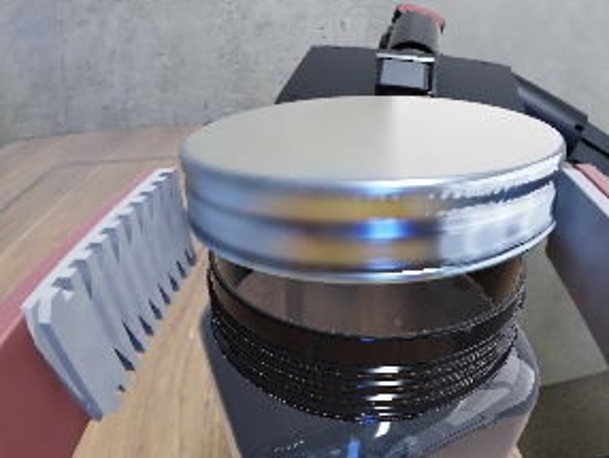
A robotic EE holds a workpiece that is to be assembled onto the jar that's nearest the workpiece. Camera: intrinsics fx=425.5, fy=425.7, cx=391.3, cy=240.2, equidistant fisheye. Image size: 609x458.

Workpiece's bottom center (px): [373, 188]
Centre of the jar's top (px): [369, 234]
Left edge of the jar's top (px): [216, 224]
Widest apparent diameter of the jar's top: 320 px
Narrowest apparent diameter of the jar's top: 158 px
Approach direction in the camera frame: [-0.09, 0.89, 0.46]
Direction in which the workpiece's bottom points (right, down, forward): [0.00, 0.89, 0.46]
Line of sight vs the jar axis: 63°
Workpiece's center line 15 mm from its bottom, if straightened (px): [378, 124]
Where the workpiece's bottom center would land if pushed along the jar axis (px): [370, 234]

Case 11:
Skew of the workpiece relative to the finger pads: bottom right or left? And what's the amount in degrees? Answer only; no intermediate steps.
0°

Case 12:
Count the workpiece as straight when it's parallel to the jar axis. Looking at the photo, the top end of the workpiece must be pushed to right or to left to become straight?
right

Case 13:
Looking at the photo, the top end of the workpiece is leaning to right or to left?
left

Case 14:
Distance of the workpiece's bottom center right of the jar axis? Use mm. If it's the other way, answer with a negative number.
0

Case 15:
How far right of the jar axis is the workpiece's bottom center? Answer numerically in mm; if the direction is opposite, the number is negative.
0
